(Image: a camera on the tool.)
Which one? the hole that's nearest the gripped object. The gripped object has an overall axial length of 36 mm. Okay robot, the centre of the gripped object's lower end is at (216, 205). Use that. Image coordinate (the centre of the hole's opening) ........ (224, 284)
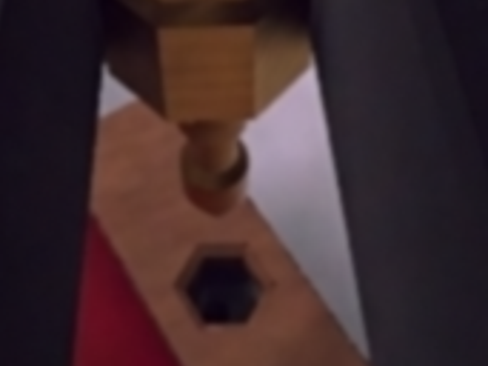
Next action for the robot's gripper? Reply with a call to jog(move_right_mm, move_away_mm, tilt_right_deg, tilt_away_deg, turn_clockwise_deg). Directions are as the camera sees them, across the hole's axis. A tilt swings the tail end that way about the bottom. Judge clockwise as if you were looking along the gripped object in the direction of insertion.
jog(0.0, -0.1, -1, 0, 0)
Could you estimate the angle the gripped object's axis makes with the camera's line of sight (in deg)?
29.6
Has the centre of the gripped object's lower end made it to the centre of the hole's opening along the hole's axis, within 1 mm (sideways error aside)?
no
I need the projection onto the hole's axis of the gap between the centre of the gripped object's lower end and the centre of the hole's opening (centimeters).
1.49
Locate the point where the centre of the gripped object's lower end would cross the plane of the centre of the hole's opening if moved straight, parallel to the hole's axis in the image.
(224, 284)
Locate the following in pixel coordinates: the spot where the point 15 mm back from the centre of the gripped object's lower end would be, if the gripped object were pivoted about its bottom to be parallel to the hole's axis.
(207, 108)
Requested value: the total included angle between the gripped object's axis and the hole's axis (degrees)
1.2
